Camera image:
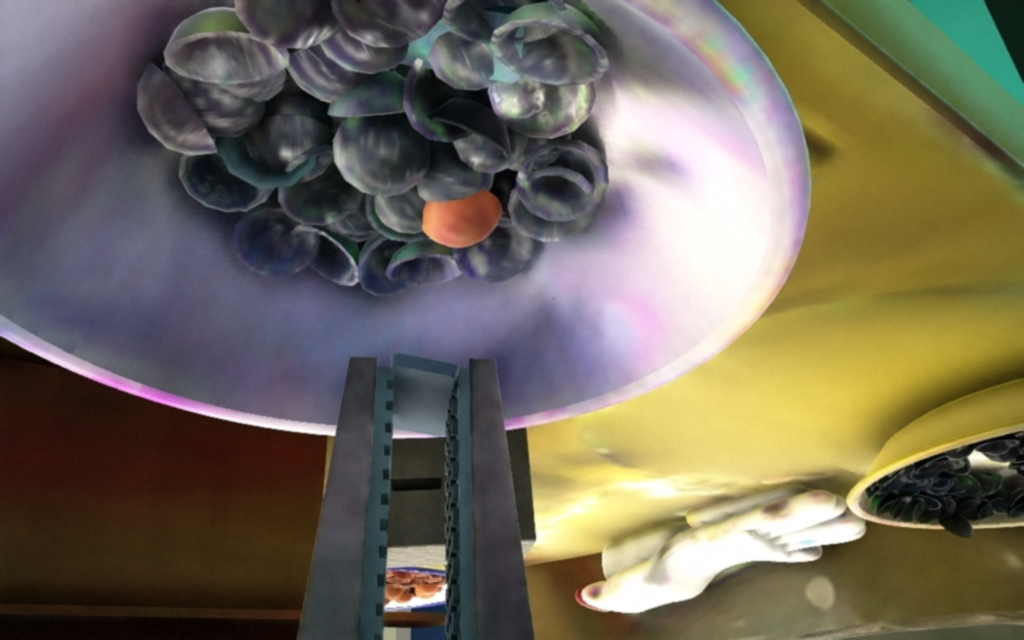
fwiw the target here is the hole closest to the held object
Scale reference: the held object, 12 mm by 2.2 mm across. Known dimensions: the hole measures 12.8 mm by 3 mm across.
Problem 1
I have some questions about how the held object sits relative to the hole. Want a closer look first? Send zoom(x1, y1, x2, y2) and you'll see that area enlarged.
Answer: zoom(330, 310, 550, 530)
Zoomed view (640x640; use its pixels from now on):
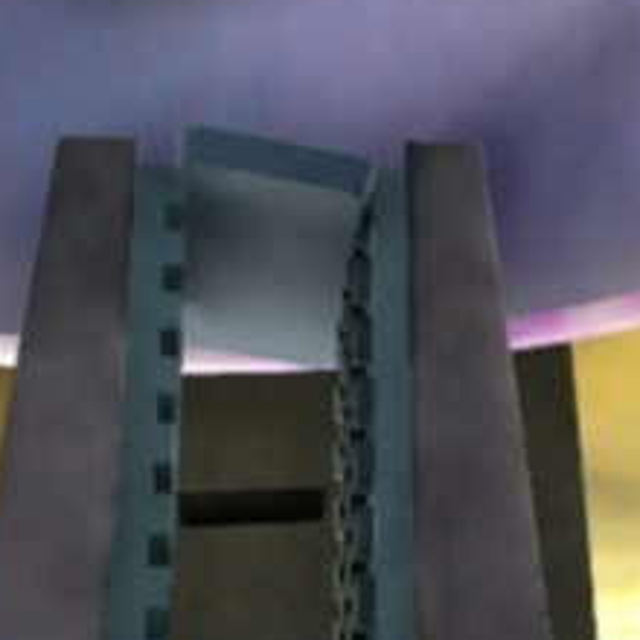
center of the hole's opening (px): (252, 507)
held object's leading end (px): (256, 344)
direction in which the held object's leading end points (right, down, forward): [-0.14, 0.45, 0.88]
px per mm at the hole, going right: 11.8
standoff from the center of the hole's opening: 31.9 mm
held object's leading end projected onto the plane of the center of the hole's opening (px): (253, 470)
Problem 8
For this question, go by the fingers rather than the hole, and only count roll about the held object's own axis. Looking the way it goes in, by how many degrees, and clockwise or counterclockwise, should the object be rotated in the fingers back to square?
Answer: It should be rotated 10.0° counterclockwise back to square.
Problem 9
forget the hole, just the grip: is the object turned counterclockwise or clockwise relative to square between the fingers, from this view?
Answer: clockwise
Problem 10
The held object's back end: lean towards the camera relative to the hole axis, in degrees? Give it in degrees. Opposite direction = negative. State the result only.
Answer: +1.0
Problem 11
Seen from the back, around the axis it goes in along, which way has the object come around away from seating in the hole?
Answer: Clockwise
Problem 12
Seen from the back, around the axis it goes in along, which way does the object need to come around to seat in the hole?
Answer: Counterclockwise
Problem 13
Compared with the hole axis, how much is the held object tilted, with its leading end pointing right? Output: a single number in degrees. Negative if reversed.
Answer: -1.4
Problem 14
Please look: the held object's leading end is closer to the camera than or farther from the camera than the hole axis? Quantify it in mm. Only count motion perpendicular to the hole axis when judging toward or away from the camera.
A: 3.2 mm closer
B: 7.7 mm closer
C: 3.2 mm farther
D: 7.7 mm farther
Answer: C
